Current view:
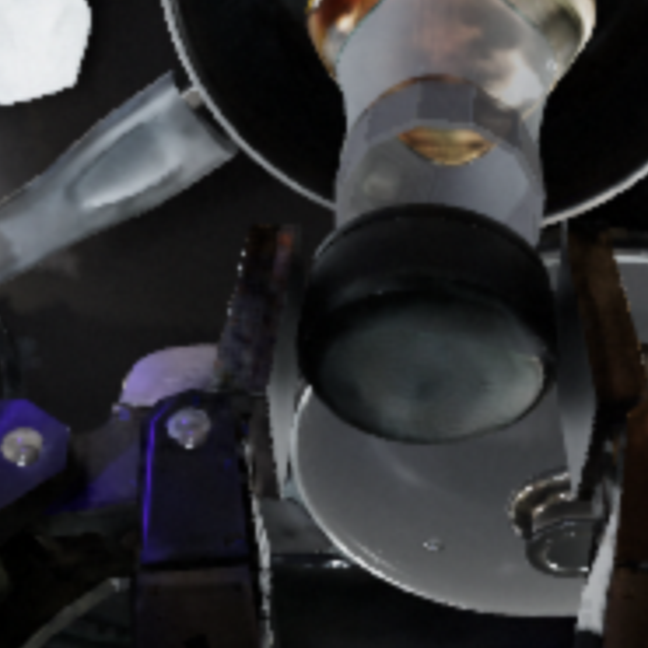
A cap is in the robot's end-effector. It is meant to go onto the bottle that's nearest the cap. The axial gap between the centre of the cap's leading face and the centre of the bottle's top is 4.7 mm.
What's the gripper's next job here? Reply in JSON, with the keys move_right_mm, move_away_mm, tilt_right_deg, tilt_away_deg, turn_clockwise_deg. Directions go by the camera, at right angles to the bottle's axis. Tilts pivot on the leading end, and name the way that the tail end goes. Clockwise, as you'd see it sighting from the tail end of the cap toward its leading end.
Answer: {"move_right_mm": 0.0, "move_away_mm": -12.5, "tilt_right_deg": -2, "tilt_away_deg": -4, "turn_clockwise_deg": 0}
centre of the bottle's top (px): x=438, y=212
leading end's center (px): x=431, y=290
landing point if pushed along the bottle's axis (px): x=433, y=273
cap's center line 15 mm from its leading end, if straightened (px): x=426, y=349
